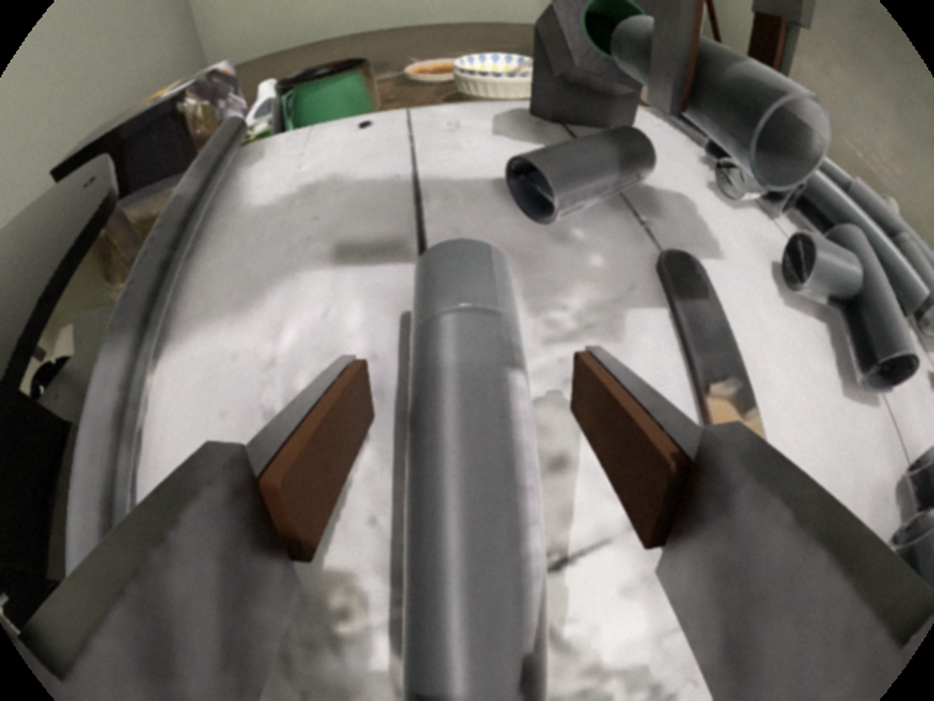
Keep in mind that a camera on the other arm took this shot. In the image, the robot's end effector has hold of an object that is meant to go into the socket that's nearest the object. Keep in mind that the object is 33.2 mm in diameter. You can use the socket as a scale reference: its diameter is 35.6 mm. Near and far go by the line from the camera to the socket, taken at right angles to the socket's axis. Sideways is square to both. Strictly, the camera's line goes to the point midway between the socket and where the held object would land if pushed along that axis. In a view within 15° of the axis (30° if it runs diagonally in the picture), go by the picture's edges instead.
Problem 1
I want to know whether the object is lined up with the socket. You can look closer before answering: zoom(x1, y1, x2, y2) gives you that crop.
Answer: zoom(540, 0, 830, 290)
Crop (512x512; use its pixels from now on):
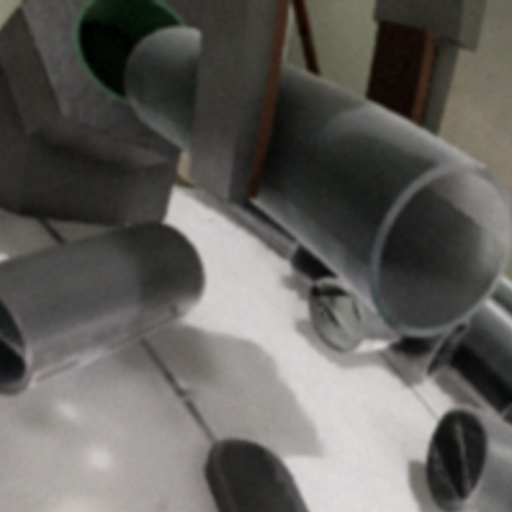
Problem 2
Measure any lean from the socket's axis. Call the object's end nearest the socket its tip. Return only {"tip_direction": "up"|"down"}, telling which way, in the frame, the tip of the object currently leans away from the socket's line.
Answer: {"tip_direction": "up"}
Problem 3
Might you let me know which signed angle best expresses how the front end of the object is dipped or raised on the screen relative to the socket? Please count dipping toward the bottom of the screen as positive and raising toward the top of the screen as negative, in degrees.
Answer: -20°
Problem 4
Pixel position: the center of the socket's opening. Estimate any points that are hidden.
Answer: (138, 47)
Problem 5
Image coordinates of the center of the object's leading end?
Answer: (181, 82)
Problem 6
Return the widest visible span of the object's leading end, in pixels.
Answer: 112 px
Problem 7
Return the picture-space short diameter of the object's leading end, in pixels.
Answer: 107 px
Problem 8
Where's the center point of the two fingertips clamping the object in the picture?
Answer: (302, 204)
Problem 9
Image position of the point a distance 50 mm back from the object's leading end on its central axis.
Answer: (281, 136)
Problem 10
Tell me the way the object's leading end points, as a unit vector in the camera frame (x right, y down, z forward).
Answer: [-0.06, -0.83, 0.55]
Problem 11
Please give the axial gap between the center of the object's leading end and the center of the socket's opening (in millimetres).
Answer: 10.5 mm
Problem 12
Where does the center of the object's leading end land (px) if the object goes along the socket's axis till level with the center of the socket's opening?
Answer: (163, 89)
